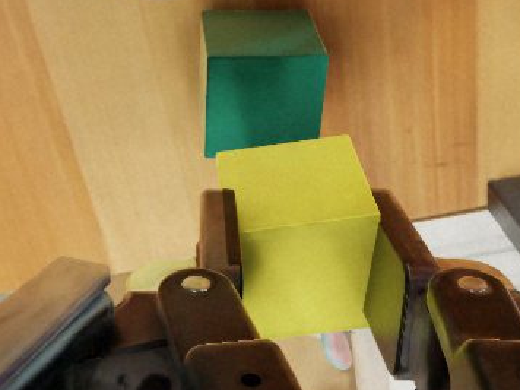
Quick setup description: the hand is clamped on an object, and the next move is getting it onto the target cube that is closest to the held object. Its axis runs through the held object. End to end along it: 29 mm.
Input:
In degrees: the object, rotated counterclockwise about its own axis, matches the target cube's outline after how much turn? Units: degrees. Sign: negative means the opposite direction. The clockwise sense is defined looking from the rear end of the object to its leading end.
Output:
-9
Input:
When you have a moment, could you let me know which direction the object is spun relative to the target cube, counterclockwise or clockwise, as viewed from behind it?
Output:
Counterclockwise
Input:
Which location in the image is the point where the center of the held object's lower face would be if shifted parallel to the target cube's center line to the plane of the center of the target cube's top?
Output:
(271, 134)
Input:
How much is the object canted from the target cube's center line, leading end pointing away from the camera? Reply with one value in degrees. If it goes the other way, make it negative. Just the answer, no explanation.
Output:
1
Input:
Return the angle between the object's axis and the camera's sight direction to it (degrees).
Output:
36°
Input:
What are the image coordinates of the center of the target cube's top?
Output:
(264, 109)
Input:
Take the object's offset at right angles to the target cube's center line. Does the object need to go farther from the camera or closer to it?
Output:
Closer to the camera, by 7.6 mm.
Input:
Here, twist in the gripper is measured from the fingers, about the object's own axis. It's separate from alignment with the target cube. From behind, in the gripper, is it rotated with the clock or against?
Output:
against
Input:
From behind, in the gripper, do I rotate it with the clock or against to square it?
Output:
with
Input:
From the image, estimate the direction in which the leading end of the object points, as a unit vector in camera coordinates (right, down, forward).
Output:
[-0.03, -0.53, 0.85]
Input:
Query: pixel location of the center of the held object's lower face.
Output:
(286, 196)
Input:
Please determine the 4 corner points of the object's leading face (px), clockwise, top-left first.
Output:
(215, 151), (348, 133), (353, 237), (230, 253)
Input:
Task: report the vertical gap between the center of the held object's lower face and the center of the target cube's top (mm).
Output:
26.7 mm
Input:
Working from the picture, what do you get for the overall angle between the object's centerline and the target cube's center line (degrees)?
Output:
1°
